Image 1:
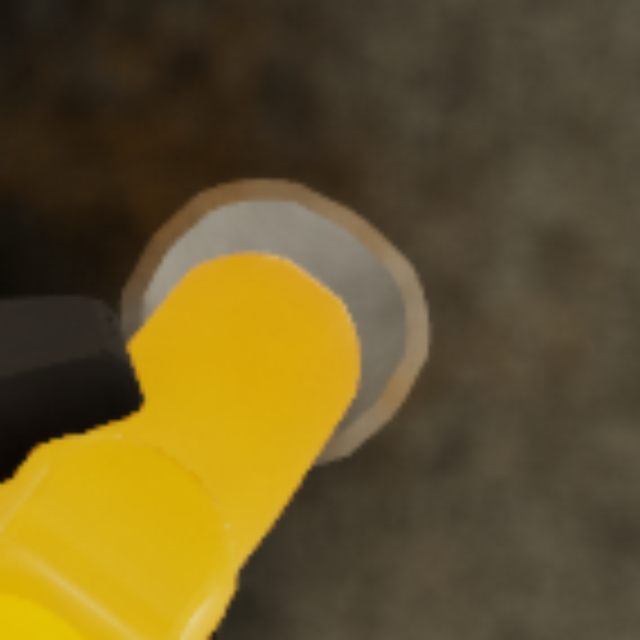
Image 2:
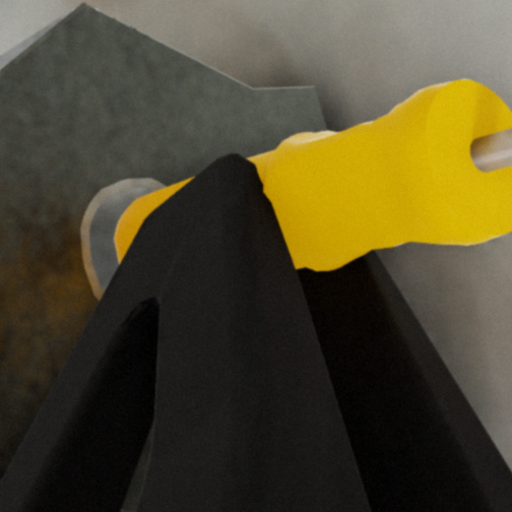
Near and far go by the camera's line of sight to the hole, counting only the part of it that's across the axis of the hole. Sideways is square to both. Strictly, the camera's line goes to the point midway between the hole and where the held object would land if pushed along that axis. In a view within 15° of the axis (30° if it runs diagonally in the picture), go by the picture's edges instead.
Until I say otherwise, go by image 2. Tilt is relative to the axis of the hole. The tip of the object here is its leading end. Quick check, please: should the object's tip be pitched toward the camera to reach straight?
Yes
